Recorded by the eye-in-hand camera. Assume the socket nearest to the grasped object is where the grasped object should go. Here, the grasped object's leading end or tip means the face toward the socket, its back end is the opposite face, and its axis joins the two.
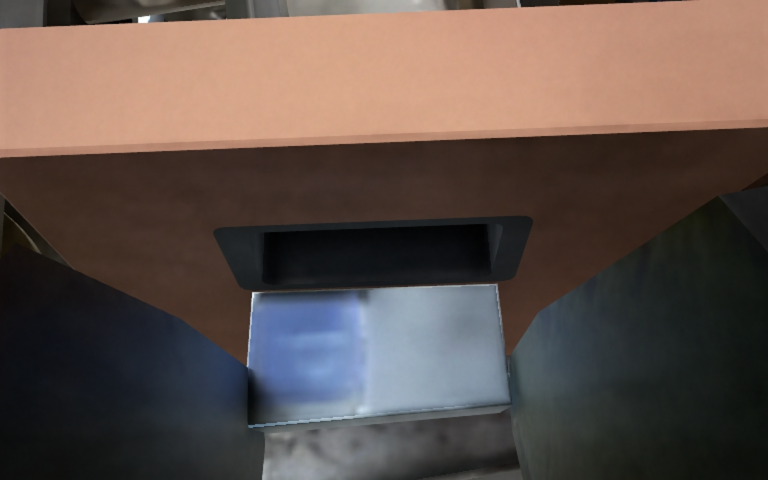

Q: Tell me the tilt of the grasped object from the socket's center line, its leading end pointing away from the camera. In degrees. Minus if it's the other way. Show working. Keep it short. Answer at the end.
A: If it were straight, the grasped object would be seen about 68° from end-on
It's seen about 77° from end-on
Its back end leans 77 - 68 = 9° away from the camera, so its leading end points toward the camera
Answer: -9

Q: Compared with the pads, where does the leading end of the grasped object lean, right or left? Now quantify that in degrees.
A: Right, 3°

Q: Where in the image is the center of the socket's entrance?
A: x=375, y=256

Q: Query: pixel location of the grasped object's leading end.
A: x=376, y=298

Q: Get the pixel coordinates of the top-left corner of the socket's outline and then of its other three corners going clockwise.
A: x=241, y=233, x=504, y=223, x=490, y=276, x=264, y=285

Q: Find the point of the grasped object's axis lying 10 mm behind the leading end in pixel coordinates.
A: x=378, y=380

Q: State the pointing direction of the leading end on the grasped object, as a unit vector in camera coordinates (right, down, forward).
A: [-0.03, -0.95, 0.30]

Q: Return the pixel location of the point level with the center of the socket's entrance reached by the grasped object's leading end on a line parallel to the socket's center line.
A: x=374, y=256

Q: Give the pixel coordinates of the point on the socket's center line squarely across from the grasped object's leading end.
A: x=376, y=298

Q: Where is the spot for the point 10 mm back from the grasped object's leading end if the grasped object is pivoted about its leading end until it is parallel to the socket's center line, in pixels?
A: x=378, y=377
